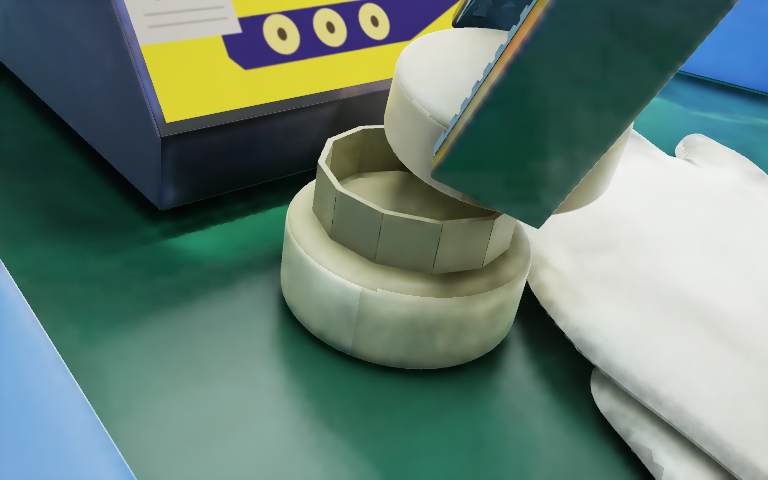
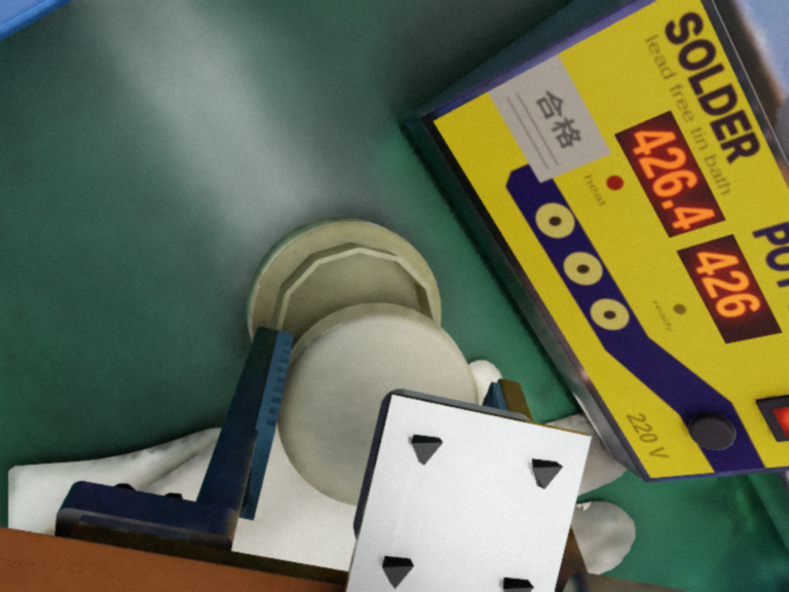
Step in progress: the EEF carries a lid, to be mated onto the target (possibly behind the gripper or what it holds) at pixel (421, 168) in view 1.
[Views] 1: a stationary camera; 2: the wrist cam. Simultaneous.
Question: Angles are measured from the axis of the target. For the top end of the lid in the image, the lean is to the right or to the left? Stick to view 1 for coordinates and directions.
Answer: right
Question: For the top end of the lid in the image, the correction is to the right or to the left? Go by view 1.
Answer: left
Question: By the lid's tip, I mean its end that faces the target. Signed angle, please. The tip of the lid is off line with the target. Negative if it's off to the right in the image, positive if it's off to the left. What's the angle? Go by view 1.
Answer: 3°
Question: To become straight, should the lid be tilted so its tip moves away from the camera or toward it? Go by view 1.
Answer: It should be tilted so its tip moves toward the camera.
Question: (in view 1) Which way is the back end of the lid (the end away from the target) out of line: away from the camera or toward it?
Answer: Toward it
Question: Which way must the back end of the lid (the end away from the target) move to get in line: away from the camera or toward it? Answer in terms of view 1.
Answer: Away from the camera
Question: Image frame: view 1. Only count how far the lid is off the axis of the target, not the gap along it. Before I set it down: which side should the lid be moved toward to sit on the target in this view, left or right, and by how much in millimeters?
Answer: Left, 15.2 millimeters
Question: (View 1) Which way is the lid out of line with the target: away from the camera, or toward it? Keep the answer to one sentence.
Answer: It is out of line away from the camera.
